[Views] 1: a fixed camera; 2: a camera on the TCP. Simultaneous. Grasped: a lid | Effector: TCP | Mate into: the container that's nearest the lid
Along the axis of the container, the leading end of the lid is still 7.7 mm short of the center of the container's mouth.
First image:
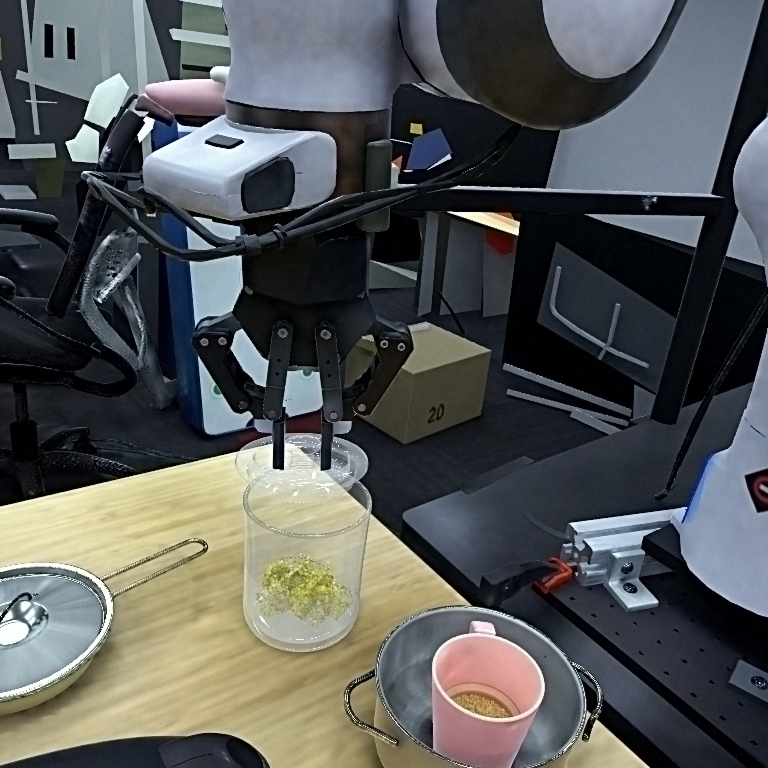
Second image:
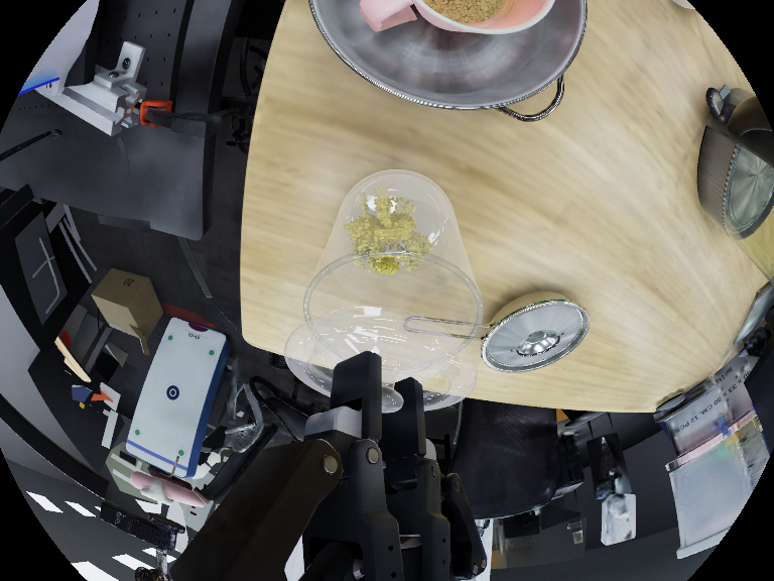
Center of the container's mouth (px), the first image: (308, 497)
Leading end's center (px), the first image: (301, 480)
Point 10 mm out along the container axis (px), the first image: (309, 484)
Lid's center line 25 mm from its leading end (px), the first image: (302, 446)
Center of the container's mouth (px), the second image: (392, 324)
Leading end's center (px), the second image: (383, 349)
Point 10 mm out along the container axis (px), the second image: (391, 341)
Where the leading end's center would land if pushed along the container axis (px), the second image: (384, 336)
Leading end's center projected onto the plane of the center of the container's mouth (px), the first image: (301, 490)
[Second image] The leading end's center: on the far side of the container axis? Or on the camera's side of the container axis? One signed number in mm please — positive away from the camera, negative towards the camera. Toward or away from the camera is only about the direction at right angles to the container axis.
+9.6
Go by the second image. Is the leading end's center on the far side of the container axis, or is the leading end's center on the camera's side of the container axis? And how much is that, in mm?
Far side, 9.6 mm
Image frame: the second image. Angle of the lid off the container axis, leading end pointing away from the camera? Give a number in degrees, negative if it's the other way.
-6
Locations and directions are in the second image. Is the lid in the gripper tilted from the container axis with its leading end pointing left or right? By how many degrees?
Right, 5°
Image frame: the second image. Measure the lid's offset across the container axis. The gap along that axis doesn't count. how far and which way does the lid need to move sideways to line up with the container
3.7 mm right
